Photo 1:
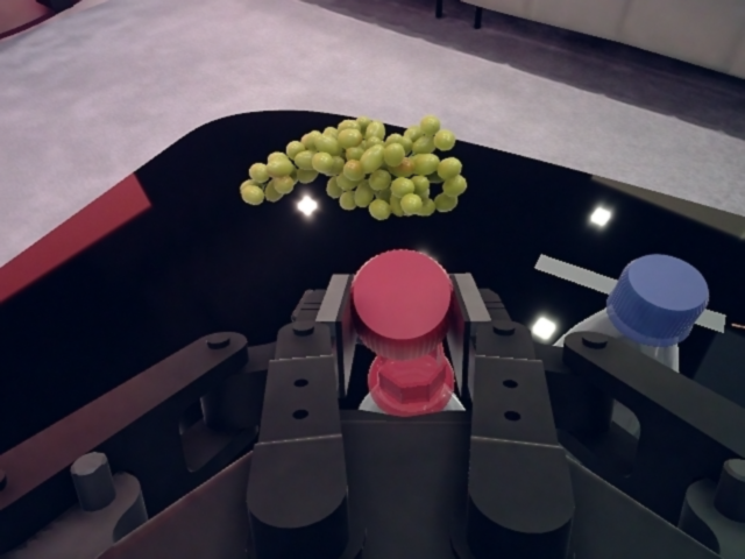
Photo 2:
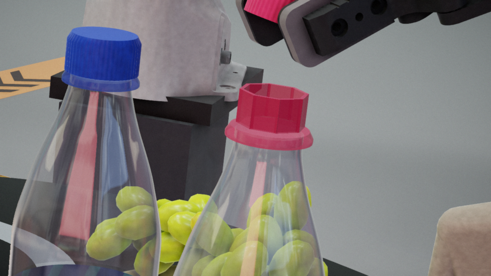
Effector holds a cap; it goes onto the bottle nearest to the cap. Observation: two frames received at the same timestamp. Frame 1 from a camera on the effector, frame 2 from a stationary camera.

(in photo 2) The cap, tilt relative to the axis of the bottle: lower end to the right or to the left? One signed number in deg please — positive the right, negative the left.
-13

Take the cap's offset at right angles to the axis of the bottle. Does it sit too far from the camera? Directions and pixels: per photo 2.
No.

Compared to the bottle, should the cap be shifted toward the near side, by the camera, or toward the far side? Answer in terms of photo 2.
Toward the far side, 2 mm.

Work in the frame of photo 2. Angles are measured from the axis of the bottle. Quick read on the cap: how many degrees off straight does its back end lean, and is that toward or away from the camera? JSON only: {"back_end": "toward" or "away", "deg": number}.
{"back_end": "away", "deg": 8}
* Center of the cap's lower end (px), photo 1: (401, 312)
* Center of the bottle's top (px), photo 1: (410, 355)
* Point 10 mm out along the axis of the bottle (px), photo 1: (410, 340)
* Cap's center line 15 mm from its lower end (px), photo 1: (401, 294)
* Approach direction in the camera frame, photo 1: [0.07, 0.64, 0.77]
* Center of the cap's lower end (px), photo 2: (284, 24)
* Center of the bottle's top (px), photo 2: (274, 91)
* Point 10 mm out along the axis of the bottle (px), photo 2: (277, 63)
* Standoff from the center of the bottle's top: 25 mm
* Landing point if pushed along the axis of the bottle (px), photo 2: (276, 92)
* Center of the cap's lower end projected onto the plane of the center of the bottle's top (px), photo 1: (403, 354)
